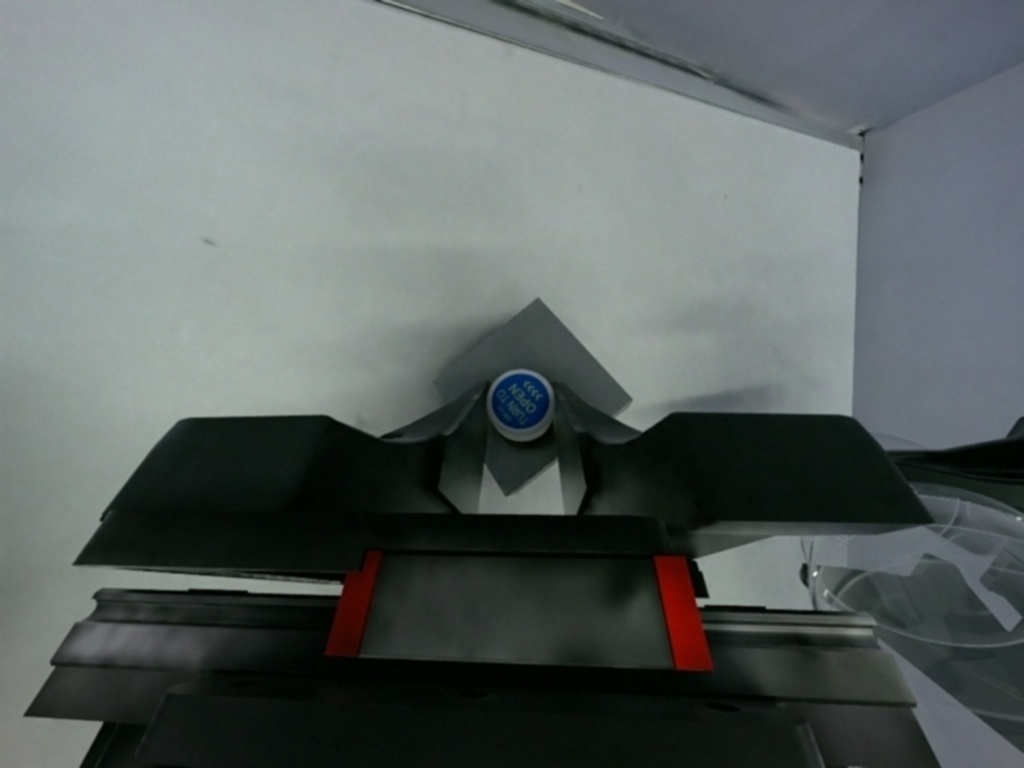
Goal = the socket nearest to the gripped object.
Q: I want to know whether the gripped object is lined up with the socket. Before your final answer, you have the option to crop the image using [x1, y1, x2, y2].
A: [470, 370, 590, 490]
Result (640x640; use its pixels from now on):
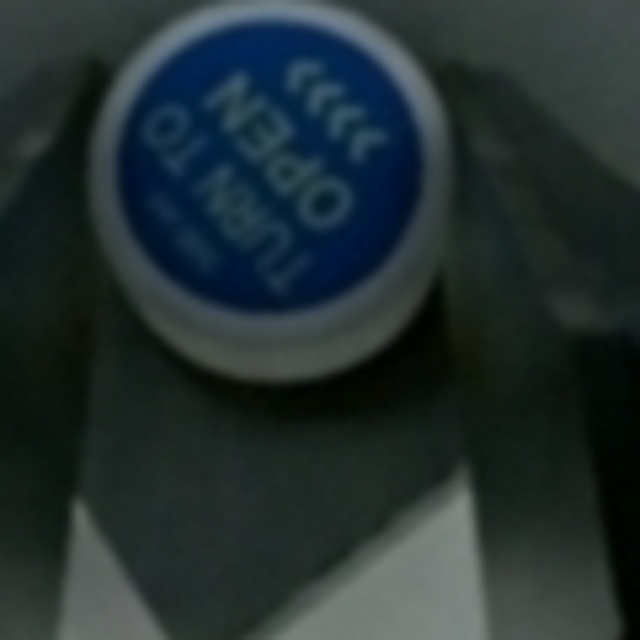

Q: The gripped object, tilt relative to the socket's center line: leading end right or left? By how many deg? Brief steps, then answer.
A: Leading end at (277, 212)
10 mm back along its center line: (272, 181)
If it were straight, that would be at (250, 191)
The difference has a component of 21.4 px right
At about 11.63 px/mm, that's 21.4 / 11.63 = 1.8 mm
Its back end leans asin(1.8 / 10) = 10° that way, so its leading end points left
=> Left, 10°

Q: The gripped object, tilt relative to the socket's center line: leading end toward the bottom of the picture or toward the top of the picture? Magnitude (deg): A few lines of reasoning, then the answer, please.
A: Leading end at (277, 212)
10 mm back along its center line: (272, 181)
If it were straight, that would be at (250, 191)
The difference has a component of 9.1 px toward the top of the picture
At about 11.75 px/mm, that's 9.1 / 11.75 = 0.8 mm
Its back end leans asin(0.8 / 10) = 5° that way, so its leading end points toward the bottom of the picture
=> Down, 5°

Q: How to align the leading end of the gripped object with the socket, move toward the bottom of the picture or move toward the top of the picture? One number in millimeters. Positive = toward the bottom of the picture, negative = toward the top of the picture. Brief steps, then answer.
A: Leading end at (277, 212), socket at (305, 221)
Gap along the axis ≈ 18.6 mm
Pushed straight in, it lands at (319, 243)
Its miss has a component of 22.7 px toward the bottom of the picture
Scale that way ≈ 9.89 px/mm
Offset = 22.7 / 9.89 = 2.3 mm
=> -2.3
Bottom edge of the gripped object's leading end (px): (278, 382)
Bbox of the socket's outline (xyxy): [148, 61, 472, 389]
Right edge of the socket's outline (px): (472, 214)
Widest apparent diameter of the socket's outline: 333 px
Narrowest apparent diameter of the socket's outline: 320 px
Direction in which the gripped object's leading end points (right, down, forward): [0.07, 0.33, 0.94]
